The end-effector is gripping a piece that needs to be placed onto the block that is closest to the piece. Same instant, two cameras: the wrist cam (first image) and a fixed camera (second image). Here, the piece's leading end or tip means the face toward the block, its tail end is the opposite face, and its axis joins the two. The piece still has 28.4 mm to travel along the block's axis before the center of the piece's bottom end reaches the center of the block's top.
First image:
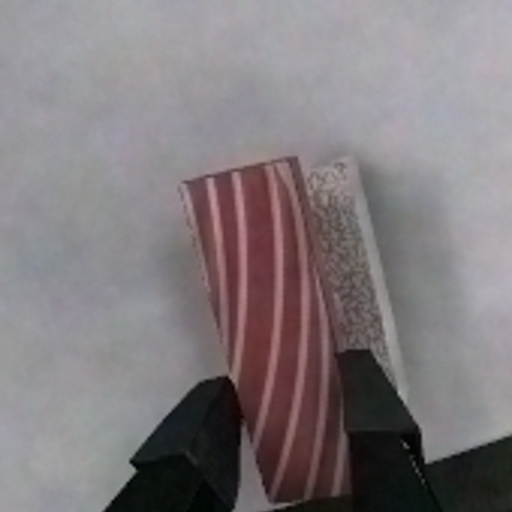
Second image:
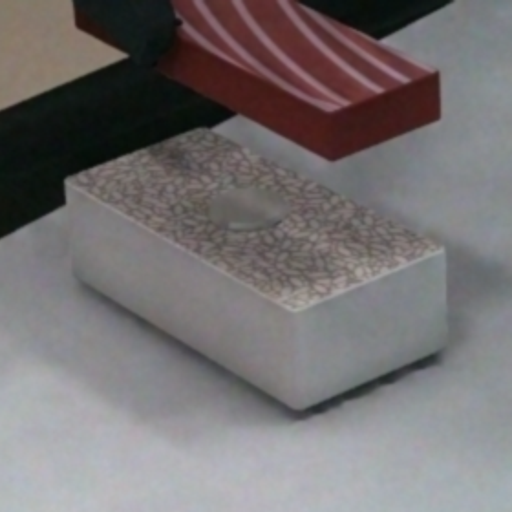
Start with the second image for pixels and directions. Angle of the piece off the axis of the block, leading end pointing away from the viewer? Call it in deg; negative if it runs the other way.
1

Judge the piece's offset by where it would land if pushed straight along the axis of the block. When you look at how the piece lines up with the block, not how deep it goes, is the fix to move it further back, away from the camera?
Yes

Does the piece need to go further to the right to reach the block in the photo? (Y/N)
N

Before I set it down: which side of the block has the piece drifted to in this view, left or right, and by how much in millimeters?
Right, 1.8 millimeters

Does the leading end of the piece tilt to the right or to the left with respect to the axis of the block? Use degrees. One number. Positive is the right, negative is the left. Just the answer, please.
0
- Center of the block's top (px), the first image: [311, 310]
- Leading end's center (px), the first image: [287, 330]
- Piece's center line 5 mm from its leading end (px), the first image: [282, 337]
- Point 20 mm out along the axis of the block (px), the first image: [296, 334]
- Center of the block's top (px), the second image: [247, 205]
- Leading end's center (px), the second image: [251, 72]
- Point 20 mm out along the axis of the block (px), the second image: [242, 106]
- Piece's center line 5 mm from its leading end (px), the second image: [249, 47]
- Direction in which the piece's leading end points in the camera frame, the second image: [0.06, 0.87, 0.49]
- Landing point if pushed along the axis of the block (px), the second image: [257, 213]
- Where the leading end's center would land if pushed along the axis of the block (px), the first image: [310, 296]
